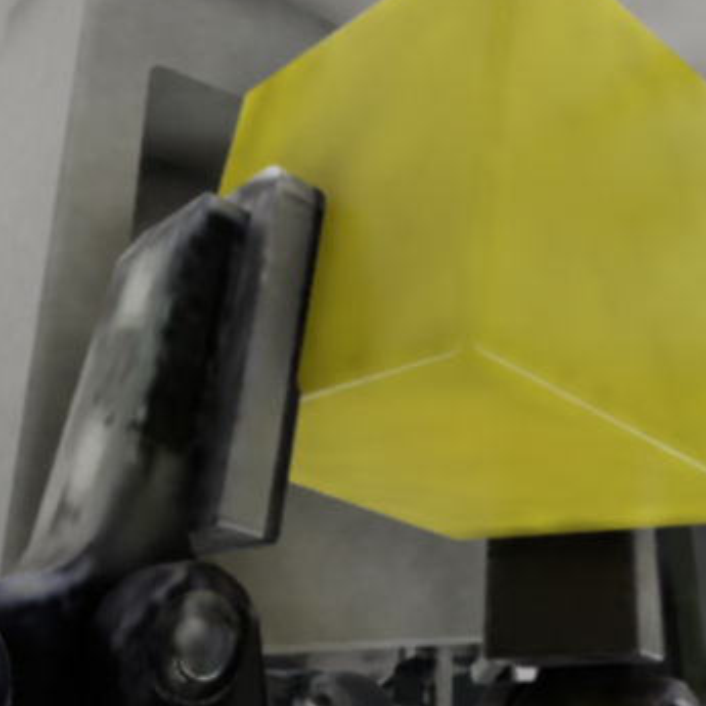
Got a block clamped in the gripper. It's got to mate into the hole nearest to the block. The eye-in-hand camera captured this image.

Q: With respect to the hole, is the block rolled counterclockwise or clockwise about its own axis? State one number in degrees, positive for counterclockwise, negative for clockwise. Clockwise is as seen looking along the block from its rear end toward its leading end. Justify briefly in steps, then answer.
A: Across its leading end, its midline runs from (318, 494) to (376, 171)
Matched to the hole, that would run from (348, 501) to (351, 159)
So it's rolled about 12° clockwise
Answer: -12

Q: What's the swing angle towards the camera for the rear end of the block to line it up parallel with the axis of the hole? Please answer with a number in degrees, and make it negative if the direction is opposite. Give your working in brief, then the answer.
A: Leading end at (349, 317)
30 mm back along its center line: (513, 261)
If it were straight, that would be at (514, 263)
The difference has a component of 0.2 px closer to the camera
At about 5.27 px/mm, that's 0.2 / 5.27 = 0.0 mm
Its rear end leans asin(0.0 / 30) = 0° that way
Answer: 0

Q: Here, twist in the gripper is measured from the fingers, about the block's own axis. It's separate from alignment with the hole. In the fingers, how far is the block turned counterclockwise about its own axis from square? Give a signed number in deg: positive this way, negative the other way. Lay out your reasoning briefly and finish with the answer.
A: Across its leading end, its midline runs from (318, 494) to (376, 171)
Square in the fingers, that would run from (319, 495) to (374, 170)
So it's rolled about 1° clockwise
Answer: -1

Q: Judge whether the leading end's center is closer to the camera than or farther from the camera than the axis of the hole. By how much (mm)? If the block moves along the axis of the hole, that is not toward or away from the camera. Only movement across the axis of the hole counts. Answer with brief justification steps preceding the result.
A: Leading end at (349, 317), hole at (280, 253)
Gap along the axis ≈ 18.7 mm
Pushed straight in, it lands at (271, 342)
Its miss has a component of 39.6 px closer to the camera
Scale that way ≈ 5.09 px/mm
Offset = 39.6 / 5.09 = 7.8 mm
Answer: closer, 7.8 mm
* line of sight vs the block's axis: 42°
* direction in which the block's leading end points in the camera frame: [-0.66, 0.30, 0.69]
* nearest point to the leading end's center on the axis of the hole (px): (355, 220)
